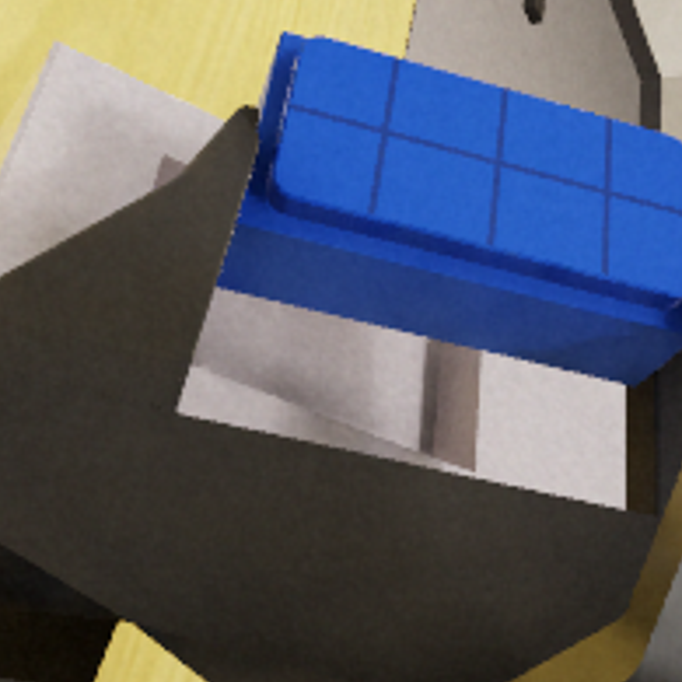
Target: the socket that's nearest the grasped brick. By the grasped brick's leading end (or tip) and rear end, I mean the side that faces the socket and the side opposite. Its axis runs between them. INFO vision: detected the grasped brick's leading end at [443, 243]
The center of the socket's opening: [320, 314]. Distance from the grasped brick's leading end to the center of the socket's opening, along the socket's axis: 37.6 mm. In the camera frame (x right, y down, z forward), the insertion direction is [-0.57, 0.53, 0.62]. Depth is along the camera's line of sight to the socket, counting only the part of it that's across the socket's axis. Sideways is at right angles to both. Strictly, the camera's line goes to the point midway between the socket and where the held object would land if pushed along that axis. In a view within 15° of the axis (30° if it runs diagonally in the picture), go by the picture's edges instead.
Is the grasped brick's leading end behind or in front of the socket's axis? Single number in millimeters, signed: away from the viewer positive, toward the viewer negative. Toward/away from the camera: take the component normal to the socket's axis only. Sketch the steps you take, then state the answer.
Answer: Leading end at [443, 243], socket at [320, 314]
Gap along the axis ≈ 37.6 mm
Pushed straight in, it lands at [318, 347]
Its miss has a component of 22.3 px toward the viewer
Scale that way ≈ 4.52 px/mm
Offset = 22.3 / 4.52 = 4.9 mm
Answer: -4.9
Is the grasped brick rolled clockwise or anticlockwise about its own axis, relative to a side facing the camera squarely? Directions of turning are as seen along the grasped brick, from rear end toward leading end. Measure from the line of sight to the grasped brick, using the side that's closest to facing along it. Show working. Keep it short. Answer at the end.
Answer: Across its leading end, its midline runs from [235, 190] to [637, 293]
Square to the camera, that would run from [269, 125] to [620, 364]
So it's rolled about 23° anticlockwise
Answer: Anticlockwise
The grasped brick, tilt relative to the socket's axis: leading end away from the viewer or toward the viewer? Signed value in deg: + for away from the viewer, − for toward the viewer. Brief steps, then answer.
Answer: Leading end at [443, 243]
20 mm back along its center line: [488, 177]
If it were straight, that would be at [524, 176]
The difference has a component of 23.0 px toward the viewer
At about 4.46 px/mm, that's 23.0 / 4.46 = 5.2 mm
Its rear end leans asin(5.2 / 20) = 15° that way, so its leading end points away from the viewer
Answer: 15
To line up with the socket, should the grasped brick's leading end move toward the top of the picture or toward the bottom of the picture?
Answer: Up
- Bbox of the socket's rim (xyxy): [108, 153, 484, 473]
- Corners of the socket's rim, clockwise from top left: [162, 153], [484, 299], [475, 473], [108, 333]
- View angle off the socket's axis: 41 deg
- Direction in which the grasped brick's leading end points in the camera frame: [-0.32, 0.53, 0.78]
